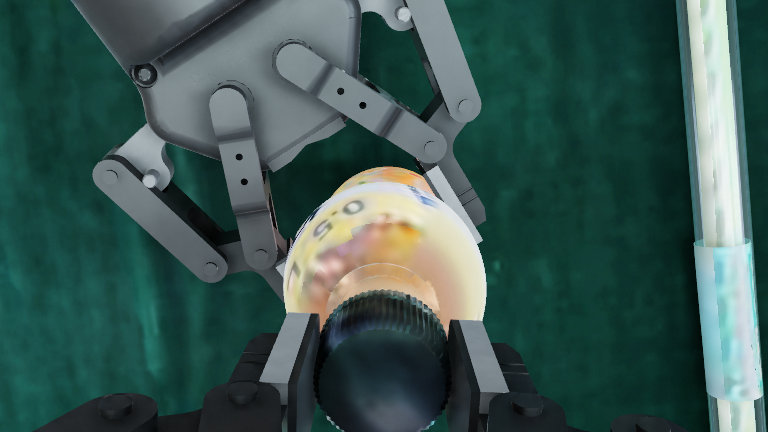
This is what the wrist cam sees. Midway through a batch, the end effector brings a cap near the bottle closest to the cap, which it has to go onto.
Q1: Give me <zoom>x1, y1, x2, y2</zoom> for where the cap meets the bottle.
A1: <zoom>320, 232, 520, 432</zoom>
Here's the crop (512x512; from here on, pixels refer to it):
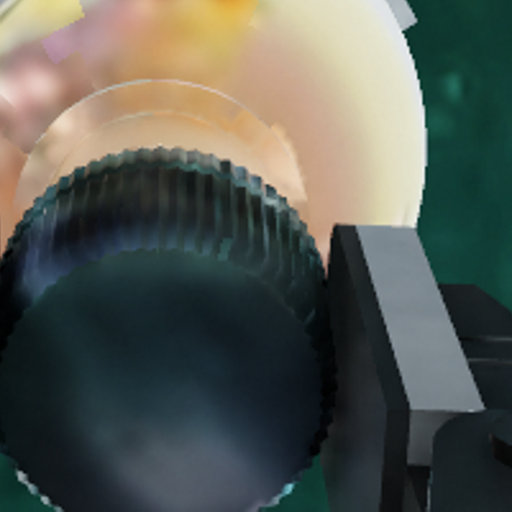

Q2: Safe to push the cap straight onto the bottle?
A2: Not yet. Tilt the cap's tail end 10 degrees closer to the camera, pivoting on its leading end. Then slide it straight on.

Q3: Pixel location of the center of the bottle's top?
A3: [159, 273]

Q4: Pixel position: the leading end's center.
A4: [161, 300]

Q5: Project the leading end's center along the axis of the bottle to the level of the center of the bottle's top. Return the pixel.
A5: [162, 276]
